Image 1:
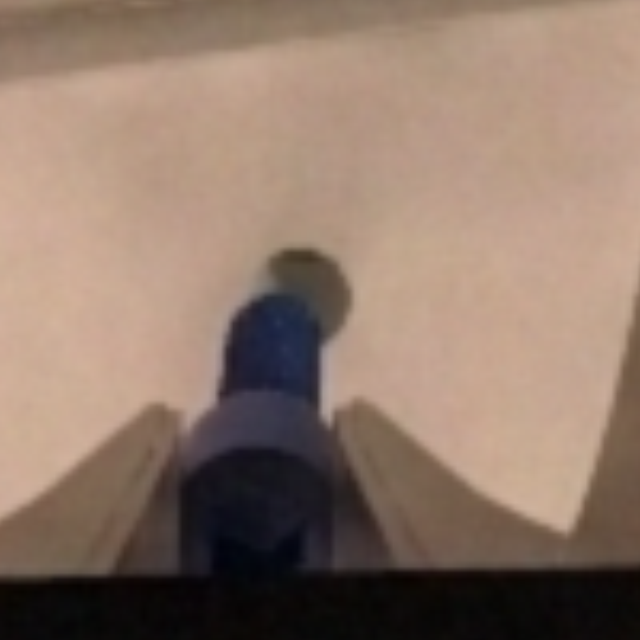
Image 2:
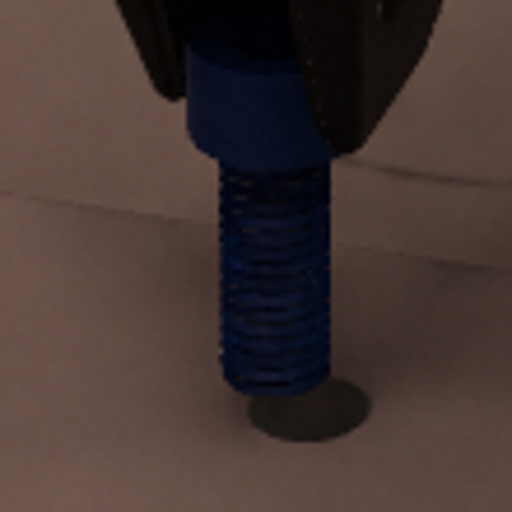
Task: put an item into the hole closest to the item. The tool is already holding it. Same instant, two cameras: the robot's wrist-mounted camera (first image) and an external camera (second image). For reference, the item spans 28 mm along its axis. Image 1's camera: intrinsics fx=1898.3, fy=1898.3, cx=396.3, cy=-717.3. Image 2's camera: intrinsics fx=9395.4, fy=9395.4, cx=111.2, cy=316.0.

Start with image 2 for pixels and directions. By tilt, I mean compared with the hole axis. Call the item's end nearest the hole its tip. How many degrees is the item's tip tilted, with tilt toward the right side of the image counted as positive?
-3°

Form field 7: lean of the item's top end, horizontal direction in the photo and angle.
Right, 3°

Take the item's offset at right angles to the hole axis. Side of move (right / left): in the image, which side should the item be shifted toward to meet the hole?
Right

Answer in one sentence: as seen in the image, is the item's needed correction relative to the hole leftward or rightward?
Its needed correction is rightward.

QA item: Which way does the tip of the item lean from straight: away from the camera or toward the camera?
The tip leans 4° toward the camera.
